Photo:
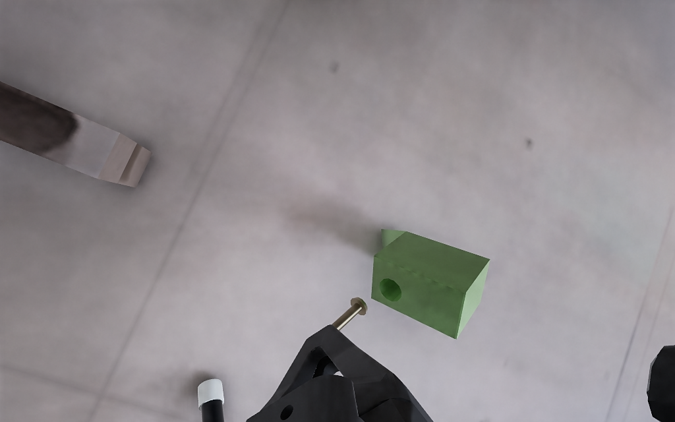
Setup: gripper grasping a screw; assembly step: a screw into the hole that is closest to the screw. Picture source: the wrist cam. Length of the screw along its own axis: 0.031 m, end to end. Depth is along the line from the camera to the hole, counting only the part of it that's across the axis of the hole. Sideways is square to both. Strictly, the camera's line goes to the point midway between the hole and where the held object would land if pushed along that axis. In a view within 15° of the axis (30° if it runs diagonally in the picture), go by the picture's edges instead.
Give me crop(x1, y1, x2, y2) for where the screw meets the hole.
crop(320, 250, 440, 370)
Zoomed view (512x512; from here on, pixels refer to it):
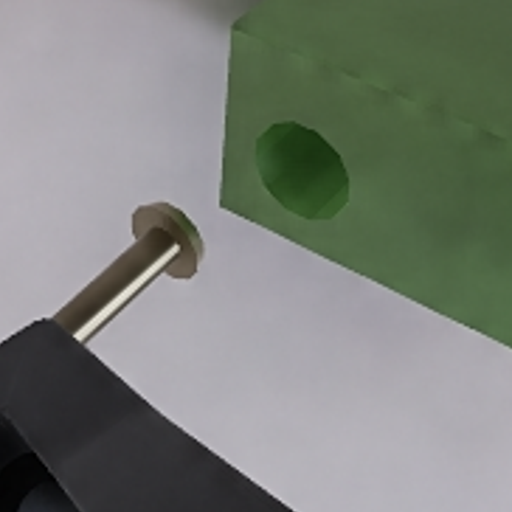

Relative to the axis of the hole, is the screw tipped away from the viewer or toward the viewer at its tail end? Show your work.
If it were straight, the screw would be seen about 49° from end-on
It's seen about 57° from end-on
Its tail end leans 57 - 49 = 8° away from the viewer, so its leading end points toward the viewer
Answer: away

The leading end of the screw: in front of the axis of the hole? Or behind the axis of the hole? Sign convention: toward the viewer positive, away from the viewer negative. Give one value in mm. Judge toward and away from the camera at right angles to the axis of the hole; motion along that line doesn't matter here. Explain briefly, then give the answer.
Leading end at [179, 228], hole at [301, 171]
Gap along the axis ≈ 12.8 mm
Pushed straight in, it lands at [237, 176]
Its miss has a component of 51.0 px away from the viewer
Scale that way ≈ 5.66 px/mm
Offset = 51.0 / 5.66 = 9.0 mm
Answer: -9.0

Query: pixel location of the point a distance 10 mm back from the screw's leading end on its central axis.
[125, 278]

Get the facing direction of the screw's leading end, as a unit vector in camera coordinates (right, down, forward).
[0.67, -0.41, 0.62]

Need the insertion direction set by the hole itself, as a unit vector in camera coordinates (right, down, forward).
[0.62, -0.32, 0.72]

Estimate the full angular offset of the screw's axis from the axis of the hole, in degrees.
8
